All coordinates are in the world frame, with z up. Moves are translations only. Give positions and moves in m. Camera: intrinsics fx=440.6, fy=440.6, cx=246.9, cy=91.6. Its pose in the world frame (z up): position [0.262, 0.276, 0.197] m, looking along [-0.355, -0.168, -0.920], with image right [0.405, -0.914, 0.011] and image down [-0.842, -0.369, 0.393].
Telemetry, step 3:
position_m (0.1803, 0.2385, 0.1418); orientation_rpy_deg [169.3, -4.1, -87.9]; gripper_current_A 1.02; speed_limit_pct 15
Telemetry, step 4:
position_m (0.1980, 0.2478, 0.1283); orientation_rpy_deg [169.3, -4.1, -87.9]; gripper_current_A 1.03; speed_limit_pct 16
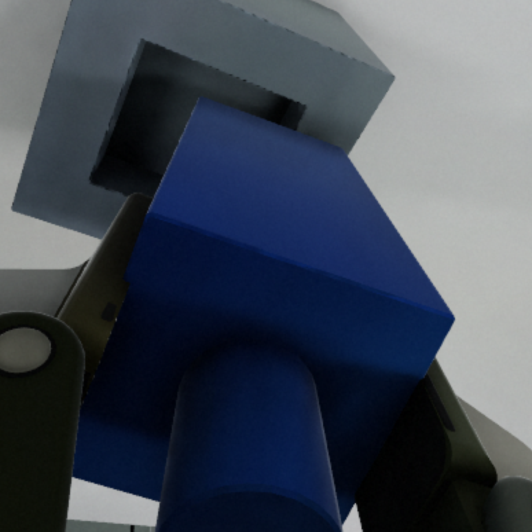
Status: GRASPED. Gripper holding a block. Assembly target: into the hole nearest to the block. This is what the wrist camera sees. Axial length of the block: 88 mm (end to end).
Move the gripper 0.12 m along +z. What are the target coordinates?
(0.1980, 0.2478, 0.2483)
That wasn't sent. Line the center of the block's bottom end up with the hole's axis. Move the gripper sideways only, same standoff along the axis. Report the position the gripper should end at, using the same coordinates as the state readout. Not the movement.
(0.2014, 0.2660, 0.1283)
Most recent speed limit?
16%
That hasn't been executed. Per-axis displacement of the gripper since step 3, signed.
(0.0177, 0.0093, -0.0135)
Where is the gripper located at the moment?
(0.1980, 0.2478, 0.1283)
